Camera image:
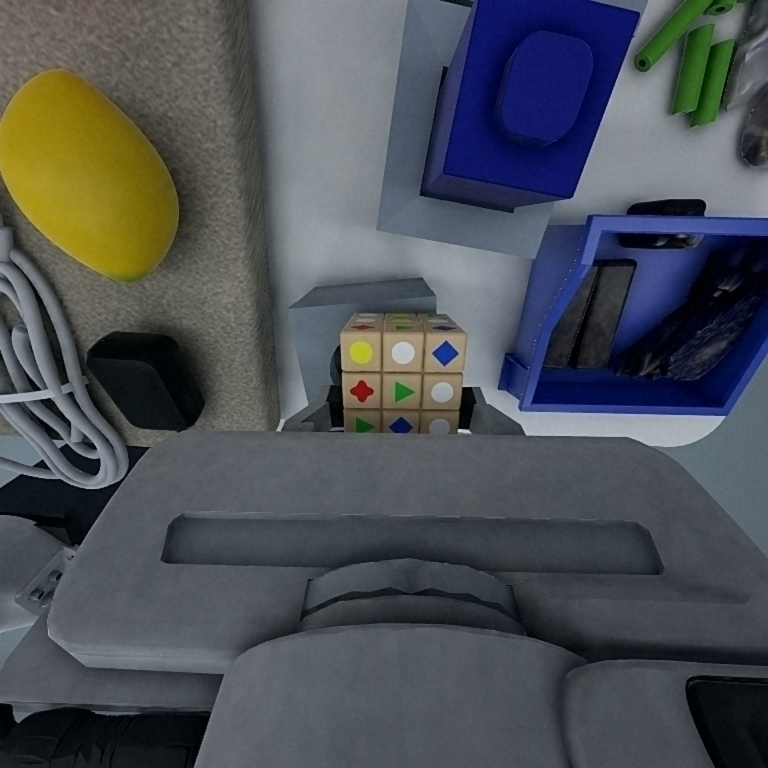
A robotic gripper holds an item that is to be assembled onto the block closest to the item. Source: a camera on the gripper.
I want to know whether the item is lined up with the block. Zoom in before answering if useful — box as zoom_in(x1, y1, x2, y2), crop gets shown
zoom_in(210, 130, 660, 580)
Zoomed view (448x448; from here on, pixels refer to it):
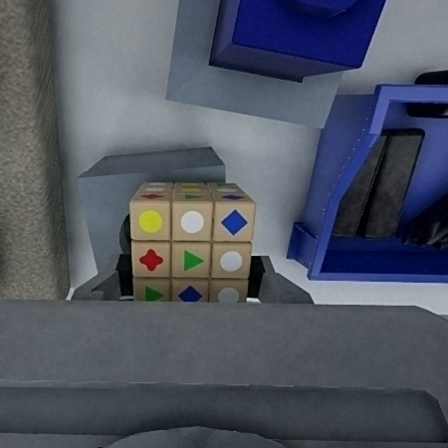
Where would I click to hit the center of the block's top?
(158, 240)
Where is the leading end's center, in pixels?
(188, 226)
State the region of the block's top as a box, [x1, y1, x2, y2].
[76, 165, 227, 300]
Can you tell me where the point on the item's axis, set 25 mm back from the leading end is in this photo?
(189, 239)
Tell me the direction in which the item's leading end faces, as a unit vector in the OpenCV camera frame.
[0.02, -0.36, 0.93]
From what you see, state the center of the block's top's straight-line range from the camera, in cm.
21.2 cm
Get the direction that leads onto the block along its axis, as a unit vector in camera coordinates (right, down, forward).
[0.01, -0.44, 0.90]
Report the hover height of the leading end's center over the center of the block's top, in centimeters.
0.4
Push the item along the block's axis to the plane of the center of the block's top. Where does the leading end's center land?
(188, 224)
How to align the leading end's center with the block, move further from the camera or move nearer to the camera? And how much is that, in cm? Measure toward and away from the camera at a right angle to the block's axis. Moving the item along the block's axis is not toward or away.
1.2 cm further
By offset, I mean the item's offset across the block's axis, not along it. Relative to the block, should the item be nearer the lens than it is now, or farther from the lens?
Farther
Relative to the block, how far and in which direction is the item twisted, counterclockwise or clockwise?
It's twisted 5° clockwise.
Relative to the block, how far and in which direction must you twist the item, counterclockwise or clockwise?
Twist it 5° counterclockwise.
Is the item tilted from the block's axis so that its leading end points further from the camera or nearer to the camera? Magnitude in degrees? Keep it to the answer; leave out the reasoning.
5 degrees further
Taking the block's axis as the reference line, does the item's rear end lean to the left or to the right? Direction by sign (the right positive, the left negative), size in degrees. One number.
-1
